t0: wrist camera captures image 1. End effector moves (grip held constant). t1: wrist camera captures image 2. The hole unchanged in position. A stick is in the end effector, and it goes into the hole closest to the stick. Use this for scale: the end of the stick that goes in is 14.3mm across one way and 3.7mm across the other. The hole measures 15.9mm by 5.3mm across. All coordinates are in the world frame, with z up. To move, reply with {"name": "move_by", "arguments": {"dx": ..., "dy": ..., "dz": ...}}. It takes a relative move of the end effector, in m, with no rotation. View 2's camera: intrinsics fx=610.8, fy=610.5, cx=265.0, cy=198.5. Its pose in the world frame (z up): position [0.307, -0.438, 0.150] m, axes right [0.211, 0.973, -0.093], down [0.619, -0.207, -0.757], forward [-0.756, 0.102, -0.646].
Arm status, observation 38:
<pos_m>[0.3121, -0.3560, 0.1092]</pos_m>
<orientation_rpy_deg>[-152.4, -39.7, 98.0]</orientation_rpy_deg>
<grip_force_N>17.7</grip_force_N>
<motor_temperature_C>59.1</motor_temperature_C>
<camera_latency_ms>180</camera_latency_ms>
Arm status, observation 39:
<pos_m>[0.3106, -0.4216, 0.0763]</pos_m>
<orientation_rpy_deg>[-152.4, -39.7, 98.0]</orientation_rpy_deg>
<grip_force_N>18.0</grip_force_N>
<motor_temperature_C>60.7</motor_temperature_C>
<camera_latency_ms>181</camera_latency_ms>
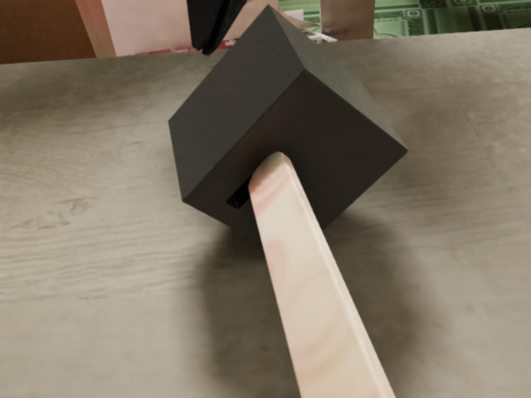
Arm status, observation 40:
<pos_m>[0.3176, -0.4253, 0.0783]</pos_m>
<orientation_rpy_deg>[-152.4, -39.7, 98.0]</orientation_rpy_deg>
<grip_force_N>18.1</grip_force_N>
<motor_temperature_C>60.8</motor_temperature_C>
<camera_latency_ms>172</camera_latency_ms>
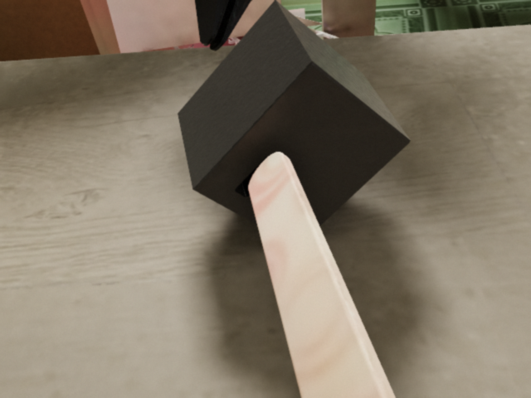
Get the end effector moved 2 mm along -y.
{"name": "move_by", "arguments": {"dx": 0.0000, "dy": -0.0020, "dz": 0.0000}}
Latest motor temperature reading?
60.8 C
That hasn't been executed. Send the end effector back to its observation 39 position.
{"name": "move_by", "arguments": {"dx": -0.0070, "dy": 0.0037, "dz": -0.0020}}
